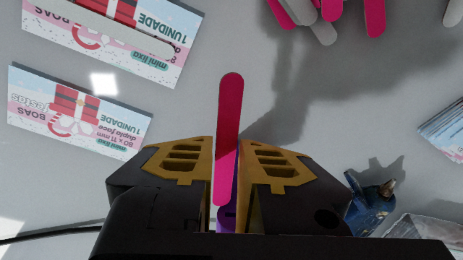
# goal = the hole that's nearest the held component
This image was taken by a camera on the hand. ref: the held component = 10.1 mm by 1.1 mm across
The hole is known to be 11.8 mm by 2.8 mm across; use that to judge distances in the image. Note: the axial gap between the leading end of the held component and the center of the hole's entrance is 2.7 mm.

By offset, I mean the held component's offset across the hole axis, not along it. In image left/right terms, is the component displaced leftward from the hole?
Yes
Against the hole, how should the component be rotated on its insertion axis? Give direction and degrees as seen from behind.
Clockwise 12°
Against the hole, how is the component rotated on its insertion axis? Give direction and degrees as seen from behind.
Anticlockwise 12°
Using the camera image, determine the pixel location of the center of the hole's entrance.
(235, 215)
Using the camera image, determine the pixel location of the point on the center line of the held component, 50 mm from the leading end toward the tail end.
(227, 134)
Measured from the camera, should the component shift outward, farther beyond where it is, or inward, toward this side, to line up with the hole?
Inward
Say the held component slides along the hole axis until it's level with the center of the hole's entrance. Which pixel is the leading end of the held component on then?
(220, 208)
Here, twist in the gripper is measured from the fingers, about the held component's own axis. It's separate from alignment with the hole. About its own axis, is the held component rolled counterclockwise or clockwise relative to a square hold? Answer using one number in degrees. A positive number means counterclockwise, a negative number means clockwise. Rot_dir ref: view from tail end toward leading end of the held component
12
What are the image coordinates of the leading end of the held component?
(220, 205)
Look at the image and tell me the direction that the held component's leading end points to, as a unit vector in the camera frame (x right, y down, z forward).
[-0.08, 0.80, 0.59]
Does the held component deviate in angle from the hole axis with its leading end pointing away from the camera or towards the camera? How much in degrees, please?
towards, 2°
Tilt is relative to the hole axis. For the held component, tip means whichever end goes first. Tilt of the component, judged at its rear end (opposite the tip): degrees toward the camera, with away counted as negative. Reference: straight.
-2°
